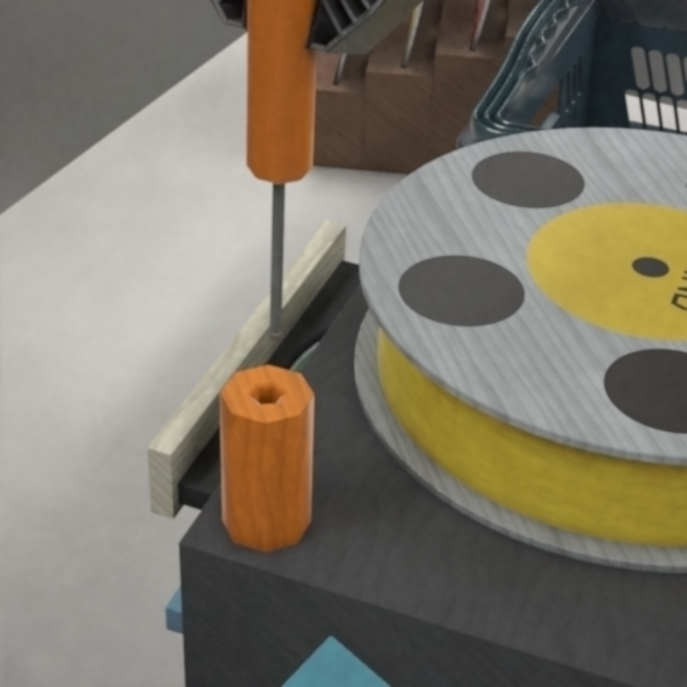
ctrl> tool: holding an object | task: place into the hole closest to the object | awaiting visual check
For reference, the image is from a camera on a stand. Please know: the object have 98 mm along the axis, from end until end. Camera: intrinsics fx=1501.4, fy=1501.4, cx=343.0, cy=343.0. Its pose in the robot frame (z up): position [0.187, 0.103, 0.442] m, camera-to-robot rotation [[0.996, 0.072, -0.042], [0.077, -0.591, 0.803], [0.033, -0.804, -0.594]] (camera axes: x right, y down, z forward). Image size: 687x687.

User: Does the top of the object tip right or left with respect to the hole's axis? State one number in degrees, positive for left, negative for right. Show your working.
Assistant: Bottom at (275, 339)
50 mm back along its center line: (279, 162)
If it were straight, that would be at (276, 163)
The difference has a component of 2.8 px right
At about 4.39 px/mm, that's 2.8 / 4.39 = 0.6 mm
Its top leans asin(0.6 / 50) = 1° that way, so its bottom points left
So: -1
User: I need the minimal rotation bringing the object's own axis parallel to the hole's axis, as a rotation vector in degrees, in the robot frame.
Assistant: [0, -1, 0]
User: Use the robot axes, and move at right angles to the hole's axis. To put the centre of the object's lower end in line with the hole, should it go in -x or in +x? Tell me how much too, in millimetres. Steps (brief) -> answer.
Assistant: Move right ≈ -2.0 mm, along [0.99, 0.11, 0.00]
Move away from the camera ≈ -2.9 mm, along [-0.11, 0.99, 0.00]
x: -2.0 × 0.99 + -2.9 × -0.11 = -1.7 mm
So: 1.7 mm -x
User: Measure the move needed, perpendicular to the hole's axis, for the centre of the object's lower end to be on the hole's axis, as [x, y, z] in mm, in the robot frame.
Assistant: [-1.7, -3.1, 0.0]
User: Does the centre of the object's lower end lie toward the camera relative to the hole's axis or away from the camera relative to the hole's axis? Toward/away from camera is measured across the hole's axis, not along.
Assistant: away
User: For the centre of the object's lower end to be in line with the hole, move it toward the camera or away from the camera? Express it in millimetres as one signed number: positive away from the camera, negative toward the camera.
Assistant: -2.9
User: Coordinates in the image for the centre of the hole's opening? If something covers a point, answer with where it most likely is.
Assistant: (266, 392)
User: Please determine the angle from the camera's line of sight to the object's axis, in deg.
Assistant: 54
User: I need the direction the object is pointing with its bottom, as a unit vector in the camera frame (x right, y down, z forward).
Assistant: [-0.05, 0.81, 0.59]
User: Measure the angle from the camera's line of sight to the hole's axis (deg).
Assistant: 52
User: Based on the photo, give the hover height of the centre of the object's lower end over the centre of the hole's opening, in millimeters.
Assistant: 14.6
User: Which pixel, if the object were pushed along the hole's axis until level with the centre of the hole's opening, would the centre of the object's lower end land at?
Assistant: (275, 385)
